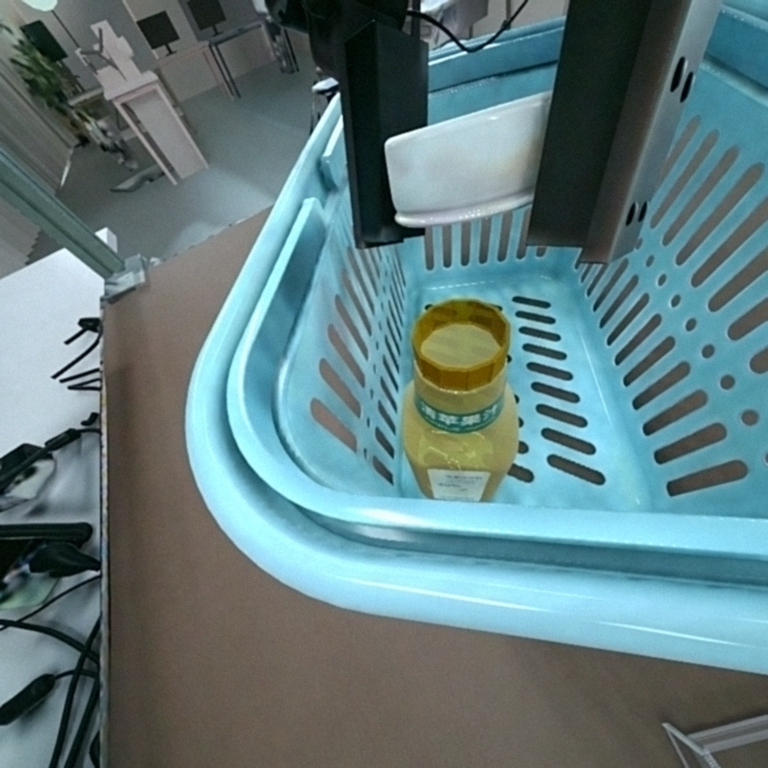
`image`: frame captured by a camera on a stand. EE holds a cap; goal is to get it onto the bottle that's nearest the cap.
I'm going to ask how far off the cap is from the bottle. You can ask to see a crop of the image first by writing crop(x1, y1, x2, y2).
crop(270, 50, 630, 410)
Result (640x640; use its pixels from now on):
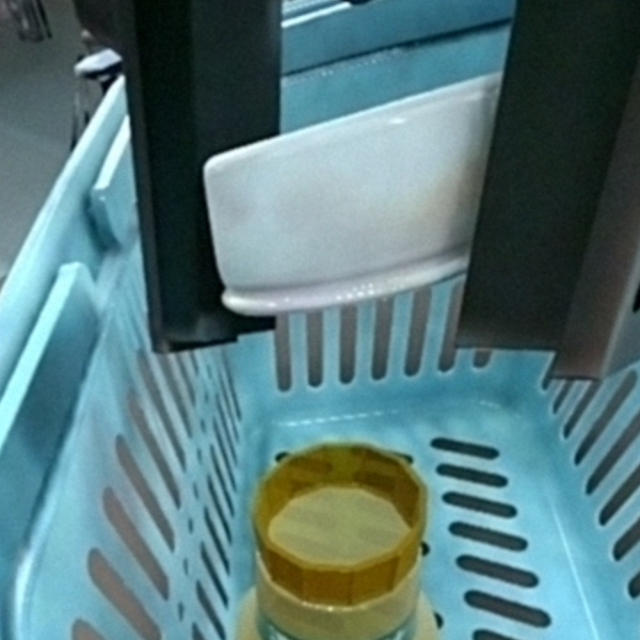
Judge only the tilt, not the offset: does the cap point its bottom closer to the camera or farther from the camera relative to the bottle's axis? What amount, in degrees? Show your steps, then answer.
If it were straight, the cap would be seen about 63° from end-on
It's seen about 80° from end-on
Its top leans 80 - 63 = 17° farther from the camera, so its bottom points closer to the camera
Final answer: closer, 17°
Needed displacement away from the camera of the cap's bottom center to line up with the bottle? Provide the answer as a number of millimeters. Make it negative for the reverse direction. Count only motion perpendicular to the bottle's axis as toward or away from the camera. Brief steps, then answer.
Bottom at (353, 272), bottle at (336, 501)
Gap along the axis ≈ 34.7 mm
Pushed straight on, it lands at (345, 449)
Its miss has a component of 51.4 px farther from the camera
Scale that way ≈ 3.73 px/mm
Offset = 51.4 / 3.73 = 13.8 mm
Final answer: -13.8
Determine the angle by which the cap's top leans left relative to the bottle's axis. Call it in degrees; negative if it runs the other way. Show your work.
Bottom at (353, 272)
10 mm back along its center line: (351, 187)
If it were straight, that would be at (357, 192)
The difference has a component of 6.2 px left
At about 7.94 px/mm, that's 6.2 / 7.94 = 0.8 mm
Its top leans asin(0.8 / 10) = 5° that way, so its bottom points right
Final answer: 5
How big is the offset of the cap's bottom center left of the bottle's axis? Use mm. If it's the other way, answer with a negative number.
-1.2
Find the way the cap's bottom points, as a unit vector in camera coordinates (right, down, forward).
[0.22, 0.74, 0.63]
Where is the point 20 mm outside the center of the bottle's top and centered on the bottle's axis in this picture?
(339, 417)
